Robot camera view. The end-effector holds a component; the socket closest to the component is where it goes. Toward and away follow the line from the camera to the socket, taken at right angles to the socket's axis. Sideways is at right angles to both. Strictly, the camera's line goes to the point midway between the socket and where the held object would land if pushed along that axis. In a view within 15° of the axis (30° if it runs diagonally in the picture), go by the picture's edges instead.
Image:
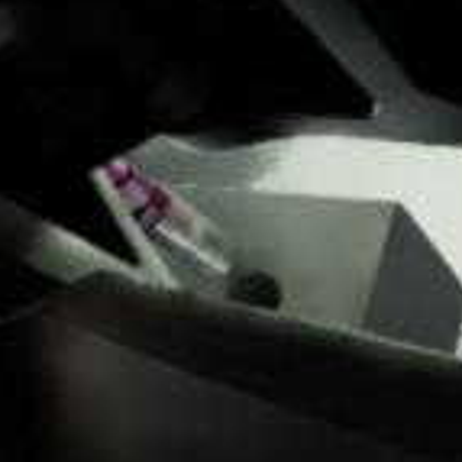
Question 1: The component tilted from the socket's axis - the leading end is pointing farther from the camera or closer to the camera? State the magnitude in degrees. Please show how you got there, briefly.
If it were straight, the component would be seen about 41° from end-on
It's seen about 48° from end-on
Its tail end leans 48 - 41 = 7° farther from the camera, so its leading end points closer to the camera
So: Closer, 7°
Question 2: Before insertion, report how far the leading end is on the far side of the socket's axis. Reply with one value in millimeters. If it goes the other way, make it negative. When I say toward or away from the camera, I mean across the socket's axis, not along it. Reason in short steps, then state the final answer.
Leading end at x=221, y=259, socket at x=250, y=303
Gap along the axis ≈ 3.3 mm
Pushed straight in, it lands at x=231, y=266
Its miss has a component of 37.5 px farther from the camera
Scale that way ≈ 4.43 px/mm
Offset = 37.5 / 4.43 = 8.5 mm
So: +8.5
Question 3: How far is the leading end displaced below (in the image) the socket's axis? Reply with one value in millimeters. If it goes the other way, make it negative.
-3.1
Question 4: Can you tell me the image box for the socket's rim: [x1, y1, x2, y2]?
[221, 271, 281, 335]
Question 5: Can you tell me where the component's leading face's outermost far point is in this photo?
x=209, y=249
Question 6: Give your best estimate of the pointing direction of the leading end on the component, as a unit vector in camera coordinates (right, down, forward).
[0.66, 0.49, 0.56]
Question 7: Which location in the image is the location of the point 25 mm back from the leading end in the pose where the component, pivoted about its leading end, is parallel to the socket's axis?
x=138, y=194
